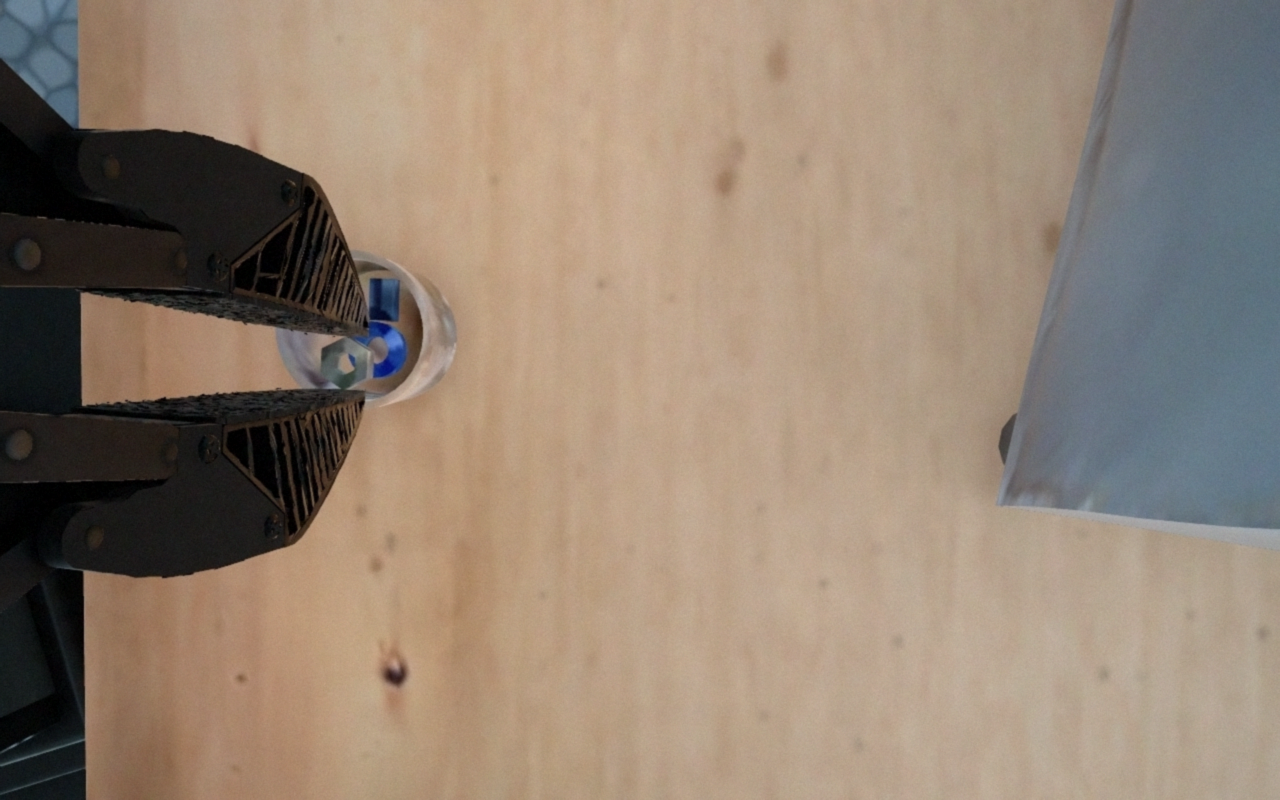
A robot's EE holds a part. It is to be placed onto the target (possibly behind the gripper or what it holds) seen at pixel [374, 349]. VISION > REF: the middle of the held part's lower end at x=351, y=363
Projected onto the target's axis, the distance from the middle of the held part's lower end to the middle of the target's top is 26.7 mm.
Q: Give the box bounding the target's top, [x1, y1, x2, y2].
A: [347, 321, 401, 377]
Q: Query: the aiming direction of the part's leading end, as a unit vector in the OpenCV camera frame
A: [-0.02, -0.03, 1.00]
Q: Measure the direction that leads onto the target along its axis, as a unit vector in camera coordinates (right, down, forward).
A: [0.07, -0.01, 1.00]
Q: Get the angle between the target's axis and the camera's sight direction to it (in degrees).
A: 22.8 degrees
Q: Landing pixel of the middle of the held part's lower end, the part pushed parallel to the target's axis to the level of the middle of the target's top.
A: x=392, y=367
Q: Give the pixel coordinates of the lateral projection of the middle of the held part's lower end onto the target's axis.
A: x=331, y=343
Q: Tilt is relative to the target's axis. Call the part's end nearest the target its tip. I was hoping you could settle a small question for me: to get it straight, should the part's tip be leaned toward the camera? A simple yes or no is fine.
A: Yes
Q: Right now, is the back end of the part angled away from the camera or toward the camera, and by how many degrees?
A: Toward the camera, 5.0 degrees
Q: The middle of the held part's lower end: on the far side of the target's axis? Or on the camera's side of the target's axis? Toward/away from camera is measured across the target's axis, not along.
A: camera's side
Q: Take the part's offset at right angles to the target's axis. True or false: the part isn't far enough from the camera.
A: True
